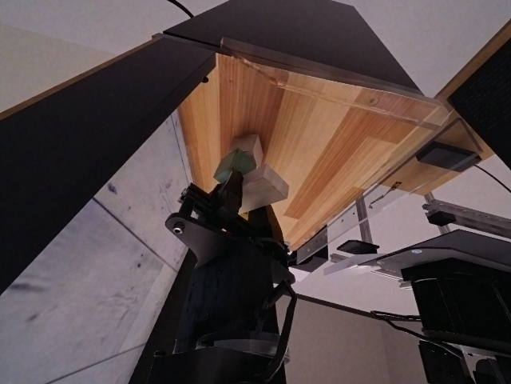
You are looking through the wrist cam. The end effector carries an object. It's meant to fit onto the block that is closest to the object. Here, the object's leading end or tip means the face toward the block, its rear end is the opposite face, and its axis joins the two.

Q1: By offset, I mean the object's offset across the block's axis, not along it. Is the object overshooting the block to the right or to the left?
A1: right

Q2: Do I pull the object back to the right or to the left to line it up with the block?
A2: left

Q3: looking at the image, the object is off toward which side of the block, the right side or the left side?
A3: the right side

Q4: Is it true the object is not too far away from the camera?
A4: Yes

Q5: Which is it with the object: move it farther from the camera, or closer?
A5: Move it farther from the camera, 5 mm.

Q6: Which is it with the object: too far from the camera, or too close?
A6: Too close to the camera, 5 mm.
